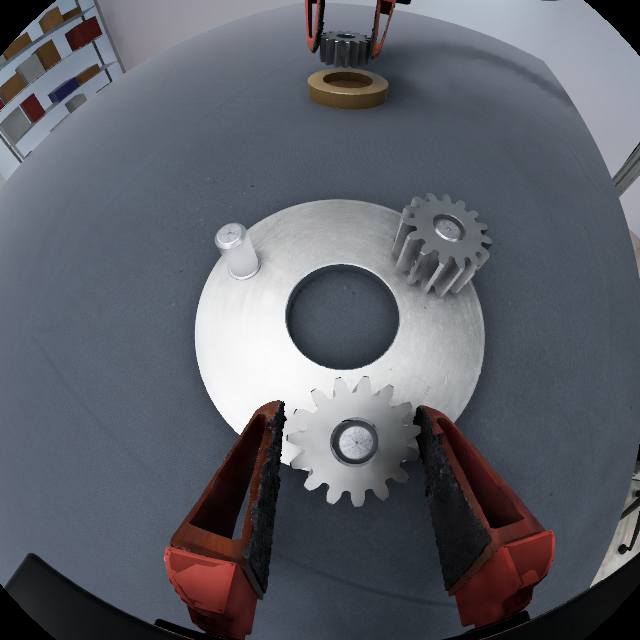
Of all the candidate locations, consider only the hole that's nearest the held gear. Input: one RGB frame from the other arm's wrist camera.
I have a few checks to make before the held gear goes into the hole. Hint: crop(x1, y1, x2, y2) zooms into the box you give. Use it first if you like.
crop(300, 20, 400, 120)
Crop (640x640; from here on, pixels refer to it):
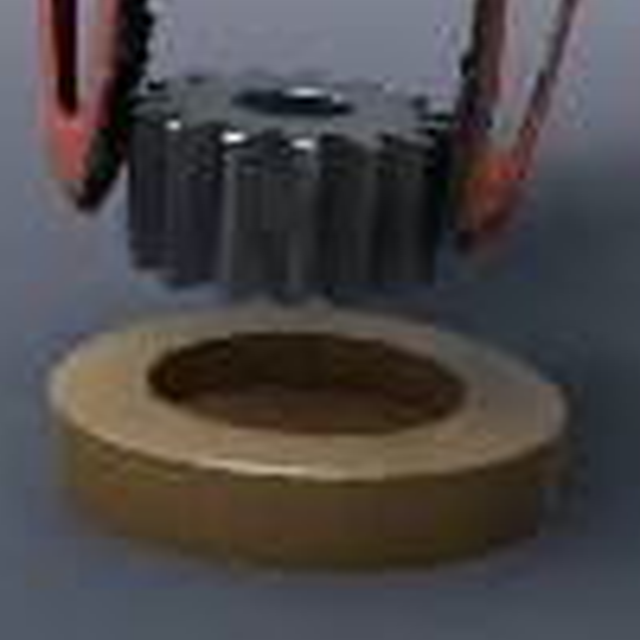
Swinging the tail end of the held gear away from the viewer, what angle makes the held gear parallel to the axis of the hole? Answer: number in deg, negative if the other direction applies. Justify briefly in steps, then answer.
If it were straight, the held gear would be seen about 73° from end-on
It's seen about 70° from end-on
Its tail end leans 73 - 70 = 3° toward the viewer, so its lower end points away from the viewer
Answer: 3
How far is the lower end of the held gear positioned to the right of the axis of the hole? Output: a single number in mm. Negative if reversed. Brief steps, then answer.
Lower end at (281, 258), hole at (307, 380)
Gap along the axis ≈ 23.9 mm
Pushed straight in, it lands at (277, 401)
Its miss has a component of 29.1 px to the left
Scale that way ≈ 6.92 px/mm
Offset = 29.1 / 6.92 = 4.2 mm
Answer: -4.2
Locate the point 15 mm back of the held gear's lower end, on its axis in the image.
(288, 167)
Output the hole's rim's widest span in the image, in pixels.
324
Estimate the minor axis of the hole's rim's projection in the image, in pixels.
102
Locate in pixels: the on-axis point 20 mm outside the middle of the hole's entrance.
(311, 264)
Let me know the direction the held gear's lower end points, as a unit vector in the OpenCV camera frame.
[-0.01, 0.30, 0.95]
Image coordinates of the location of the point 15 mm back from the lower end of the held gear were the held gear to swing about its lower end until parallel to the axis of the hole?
(283, 165)
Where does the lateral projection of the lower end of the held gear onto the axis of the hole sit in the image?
(312, 241)
